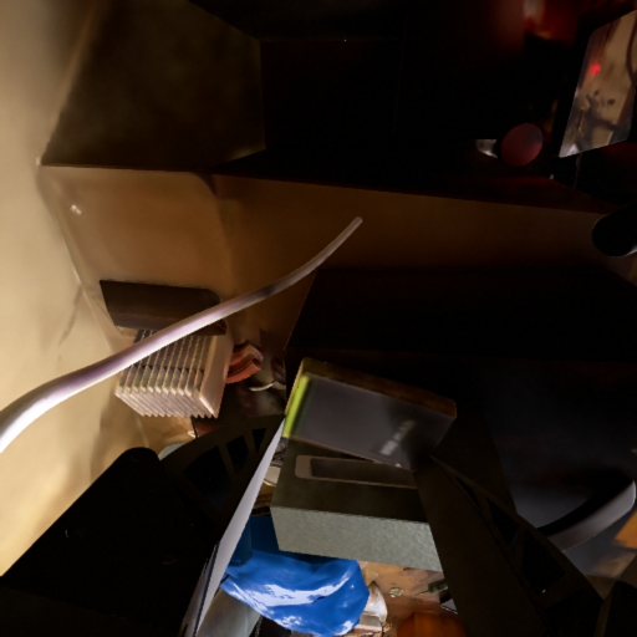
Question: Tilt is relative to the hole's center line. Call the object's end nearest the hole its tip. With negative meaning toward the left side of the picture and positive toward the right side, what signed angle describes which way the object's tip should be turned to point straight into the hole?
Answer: +15.2°
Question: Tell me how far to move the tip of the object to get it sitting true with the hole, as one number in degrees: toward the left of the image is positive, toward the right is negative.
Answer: -15.2°
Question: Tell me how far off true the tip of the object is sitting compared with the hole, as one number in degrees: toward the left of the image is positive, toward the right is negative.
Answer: 15.2°
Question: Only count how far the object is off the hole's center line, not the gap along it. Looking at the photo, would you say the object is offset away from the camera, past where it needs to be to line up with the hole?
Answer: No
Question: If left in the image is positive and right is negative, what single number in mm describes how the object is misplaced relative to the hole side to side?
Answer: +9 mm
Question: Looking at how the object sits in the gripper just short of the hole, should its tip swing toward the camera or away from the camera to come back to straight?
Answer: Its tip should swing 3.6° toward the camera.
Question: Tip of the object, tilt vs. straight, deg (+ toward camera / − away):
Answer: -3.6°
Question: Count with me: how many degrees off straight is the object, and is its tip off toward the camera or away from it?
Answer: 3.6 degrees, away from the camera.
